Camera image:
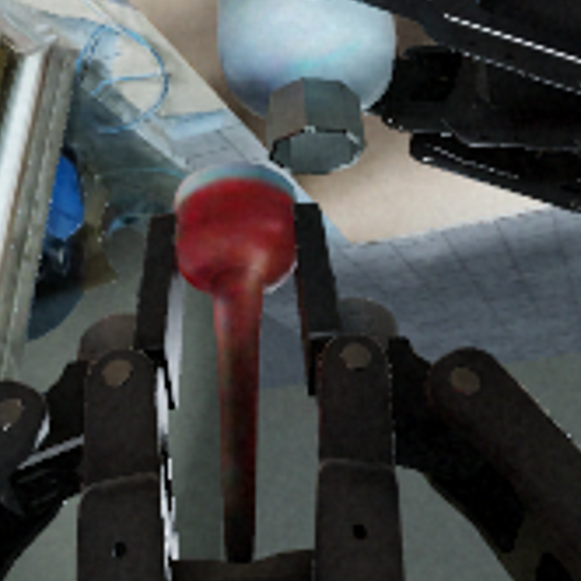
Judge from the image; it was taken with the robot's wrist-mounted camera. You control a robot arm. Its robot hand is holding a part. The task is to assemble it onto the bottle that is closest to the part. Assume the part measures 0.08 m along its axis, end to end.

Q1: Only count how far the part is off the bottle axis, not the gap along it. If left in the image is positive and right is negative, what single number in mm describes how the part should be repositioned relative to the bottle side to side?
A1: -21 mm
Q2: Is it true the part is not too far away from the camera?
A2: No
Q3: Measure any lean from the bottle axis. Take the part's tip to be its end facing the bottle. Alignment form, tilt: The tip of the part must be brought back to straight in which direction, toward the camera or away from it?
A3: The tip must be brought back 14° toward the camera.
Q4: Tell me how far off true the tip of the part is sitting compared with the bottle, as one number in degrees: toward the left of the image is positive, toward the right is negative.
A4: 2°
